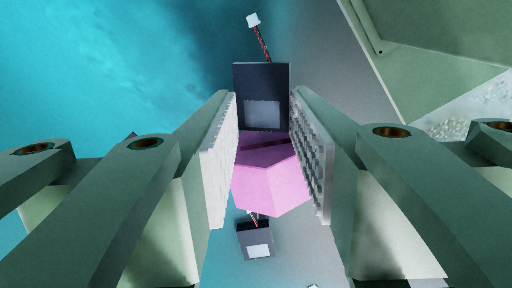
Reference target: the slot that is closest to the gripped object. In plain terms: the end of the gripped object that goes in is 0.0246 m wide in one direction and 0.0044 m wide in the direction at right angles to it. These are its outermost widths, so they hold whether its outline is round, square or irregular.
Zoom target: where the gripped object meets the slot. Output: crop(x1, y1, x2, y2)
crop(170, 0, 370, 200)
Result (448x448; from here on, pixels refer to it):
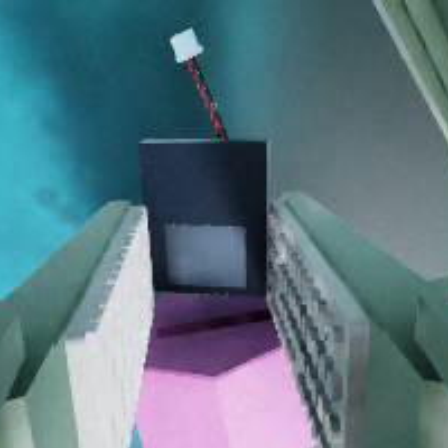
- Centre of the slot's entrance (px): (213, 323)
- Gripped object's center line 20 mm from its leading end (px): (205, 195)
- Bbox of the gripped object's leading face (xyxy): [150, 283, 269, 297]
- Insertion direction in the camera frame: [0.20, 0.88, 0.42]
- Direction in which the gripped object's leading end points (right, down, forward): [0.05, 0.90, 0.43]
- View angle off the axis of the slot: 64.4 deg
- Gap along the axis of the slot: 8 mm
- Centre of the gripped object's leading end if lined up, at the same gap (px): (206, 291)
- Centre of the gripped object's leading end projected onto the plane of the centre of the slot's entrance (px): (216, 322)

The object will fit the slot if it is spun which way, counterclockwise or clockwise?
counterclockwise

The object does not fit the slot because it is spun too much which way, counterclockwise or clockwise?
clockwise

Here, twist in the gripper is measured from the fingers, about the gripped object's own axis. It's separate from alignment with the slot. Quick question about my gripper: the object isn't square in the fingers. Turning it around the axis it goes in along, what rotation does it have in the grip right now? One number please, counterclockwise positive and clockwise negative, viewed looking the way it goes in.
-14.7°

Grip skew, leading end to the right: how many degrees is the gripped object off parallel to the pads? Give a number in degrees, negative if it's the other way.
-0.1
